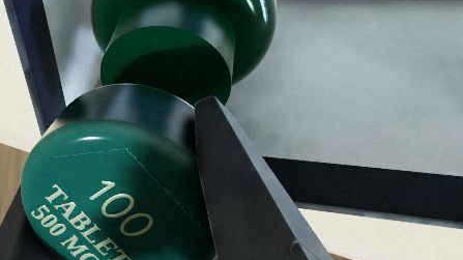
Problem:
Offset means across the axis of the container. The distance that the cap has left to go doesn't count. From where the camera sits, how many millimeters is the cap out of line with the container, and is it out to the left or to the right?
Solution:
1 mm, to the left

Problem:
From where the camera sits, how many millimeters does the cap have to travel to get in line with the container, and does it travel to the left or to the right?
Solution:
1 mm, to the right

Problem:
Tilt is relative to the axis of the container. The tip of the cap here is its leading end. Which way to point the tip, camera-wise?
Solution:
Toward the camera.

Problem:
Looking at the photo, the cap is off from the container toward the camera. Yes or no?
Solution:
No

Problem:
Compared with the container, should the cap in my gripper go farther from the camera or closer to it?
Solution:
It should go closer to the camera.

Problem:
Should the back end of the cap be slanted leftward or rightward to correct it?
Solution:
It should be slanted rightward.

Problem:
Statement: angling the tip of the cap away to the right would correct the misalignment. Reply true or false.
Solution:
false

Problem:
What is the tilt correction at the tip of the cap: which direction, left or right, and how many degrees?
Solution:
Left, 4°
